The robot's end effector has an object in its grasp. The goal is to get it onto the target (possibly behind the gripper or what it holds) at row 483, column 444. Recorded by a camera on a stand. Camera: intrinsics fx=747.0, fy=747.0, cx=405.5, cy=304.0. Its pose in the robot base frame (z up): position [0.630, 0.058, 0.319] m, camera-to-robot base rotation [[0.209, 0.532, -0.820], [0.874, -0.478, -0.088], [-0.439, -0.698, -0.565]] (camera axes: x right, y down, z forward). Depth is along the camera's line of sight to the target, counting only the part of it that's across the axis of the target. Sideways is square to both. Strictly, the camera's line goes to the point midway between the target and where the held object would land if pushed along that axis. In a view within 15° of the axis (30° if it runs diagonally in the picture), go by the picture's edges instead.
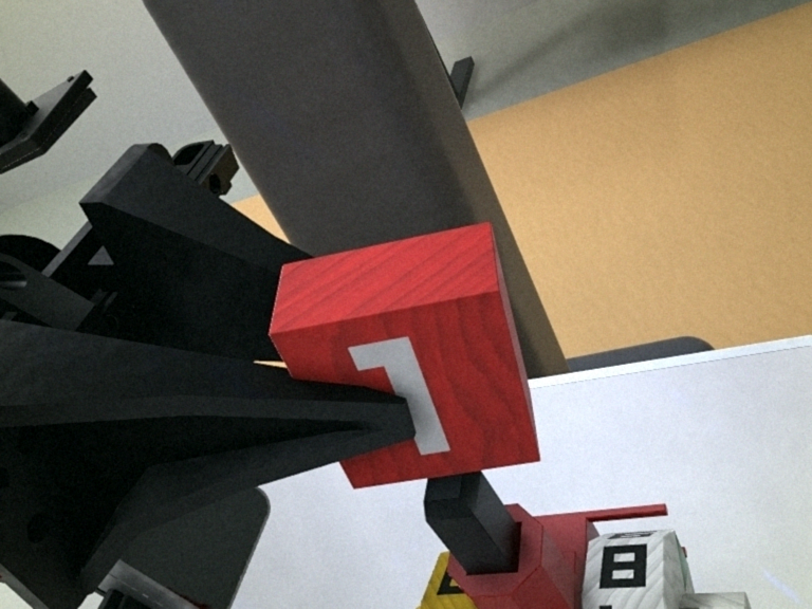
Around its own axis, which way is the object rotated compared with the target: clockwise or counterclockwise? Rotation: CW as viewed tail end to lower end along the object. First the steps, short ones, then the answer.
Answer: Across its lower end, its midline runs from (355, 453) to (535, 425)
Matched to the target, that would run from (359, 434) to (535, 445)
So it's rolled about 15° counterclockwise
=> counterclockwise

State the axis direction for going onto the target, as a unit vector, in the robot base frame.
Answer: [0.00, 0.00, -1.00]

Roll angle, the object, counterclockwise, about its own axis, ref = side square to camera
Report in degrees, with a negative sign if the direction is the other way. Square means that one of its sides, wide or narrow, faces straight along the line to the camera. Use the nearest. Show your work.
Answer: Across its lower end, its midline runs from (355, 453) to (535, 425)
Square to the camera, that would run from (357, 472) to (529, 407)
So it's rolled about 15° clockwise
=> -15

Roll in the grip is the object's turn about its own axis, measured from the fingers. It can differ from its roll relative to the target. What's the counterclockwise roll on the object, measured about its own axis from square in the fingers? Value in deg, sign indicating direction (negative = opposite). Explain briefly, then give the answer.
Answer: Across its lower end, its midline runs from (355, 453) to (535, 425)
Square in the fingers, that would run from (359, 436) to (535, 443)
So it's rolled about 13° counterclockwise
=> +13

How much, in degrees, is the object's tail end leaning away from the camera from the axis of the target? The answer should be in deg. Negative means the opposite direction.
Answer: -8

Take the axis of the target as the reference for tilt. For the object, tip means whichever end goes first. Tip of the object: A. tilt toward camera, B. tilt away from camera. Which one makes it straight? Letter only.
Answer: A

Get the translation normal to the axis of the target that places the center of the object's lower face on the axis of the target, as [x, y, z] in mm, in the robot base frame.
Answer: [5.2, -4.4, 0.0]

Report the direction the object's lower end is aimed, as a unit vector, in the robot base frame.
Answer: [-0.10, -0.17, -0.98]

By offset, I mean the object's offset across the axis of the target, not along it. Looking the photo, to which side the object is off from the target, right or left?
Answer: Right

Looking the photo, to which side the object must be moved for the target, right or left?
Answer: Left

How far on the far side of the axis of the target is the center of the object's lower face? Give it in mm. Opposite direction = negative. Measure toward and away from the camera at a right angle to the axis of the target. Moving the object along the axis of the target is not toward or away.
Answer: +4.2

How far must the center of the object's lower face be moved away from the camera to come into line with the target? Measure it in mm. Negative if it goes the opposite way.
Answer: -4.2

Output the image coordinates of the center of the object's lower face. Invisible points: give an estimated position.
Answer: (443, 439)

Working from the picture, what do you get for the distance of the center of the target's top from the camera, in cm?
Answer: 16.7 cm

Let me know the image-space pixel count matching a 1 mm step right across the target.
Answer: 4.6

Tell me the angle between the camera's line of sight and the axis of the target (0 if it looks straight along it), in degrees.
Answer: 43

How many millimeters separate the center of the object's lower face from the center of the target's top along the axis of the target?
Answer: 6.5 mm

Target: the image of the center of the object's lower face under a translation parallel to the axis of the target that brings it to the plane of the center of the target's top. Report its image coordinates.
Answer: (455, 457)

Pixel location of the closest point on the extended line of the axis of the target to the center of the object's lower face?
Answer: (431, 465)
